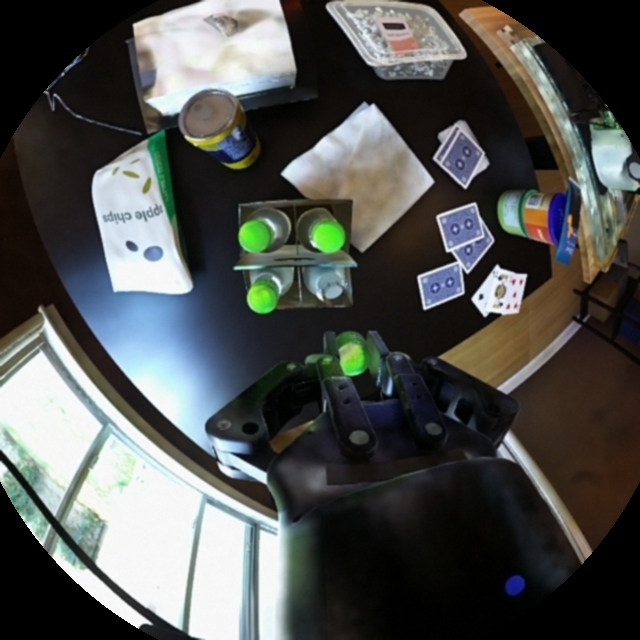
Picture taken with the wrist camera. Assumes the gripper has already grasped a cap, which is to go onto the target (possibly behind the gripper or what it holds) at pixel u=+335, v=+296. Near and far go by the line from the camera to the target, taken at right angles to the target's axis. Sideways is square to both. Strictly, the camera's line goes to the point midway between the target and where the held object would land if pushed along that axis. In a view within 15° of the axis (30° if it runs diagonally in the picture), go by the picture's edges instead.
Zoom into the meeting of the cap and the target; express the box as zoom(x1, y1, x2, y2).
zoom(280, 250, 410, 380)
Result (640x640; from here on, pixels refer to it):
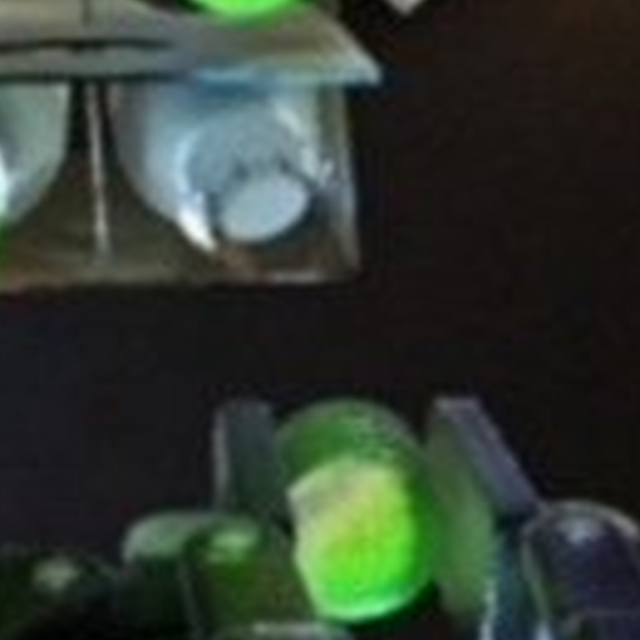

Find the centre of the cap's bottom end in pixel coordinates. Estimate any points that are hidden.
(338, 482)

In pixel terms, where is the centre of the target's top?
(274, 229)

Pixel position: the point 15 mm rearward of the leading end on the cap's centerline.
(357, 532)

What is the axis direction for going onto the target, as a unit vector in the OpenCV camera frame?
[-0.09, -0.41, 0.91]

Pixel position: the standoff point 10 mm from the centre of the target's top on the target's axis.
(283, 249)

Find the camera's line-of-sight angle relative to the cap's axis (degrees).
29°

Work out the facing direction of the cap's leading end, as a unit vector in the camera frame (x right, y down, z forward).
[-0.07, -0.34, 0.94]

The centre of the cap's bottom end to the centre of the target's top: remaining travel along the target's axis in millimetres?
42.1 mm

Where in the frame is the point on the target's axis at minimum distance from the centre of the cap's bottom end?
(321, 328)

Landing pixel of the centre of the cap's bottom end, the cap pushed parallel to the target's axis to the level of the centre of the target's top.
(290, 360)

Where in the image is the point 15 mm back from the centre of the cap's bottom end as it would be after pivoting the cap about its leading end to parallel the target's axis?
(359, 538)

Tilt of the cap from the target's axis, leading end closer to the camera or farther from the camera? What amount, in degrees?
Farther, 4°

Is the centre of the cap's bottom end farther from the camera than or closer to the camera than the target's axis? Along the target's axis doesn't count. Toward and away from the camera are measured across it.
Farther

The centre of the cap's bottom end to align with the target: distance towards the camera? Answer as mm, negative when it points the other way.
23.7
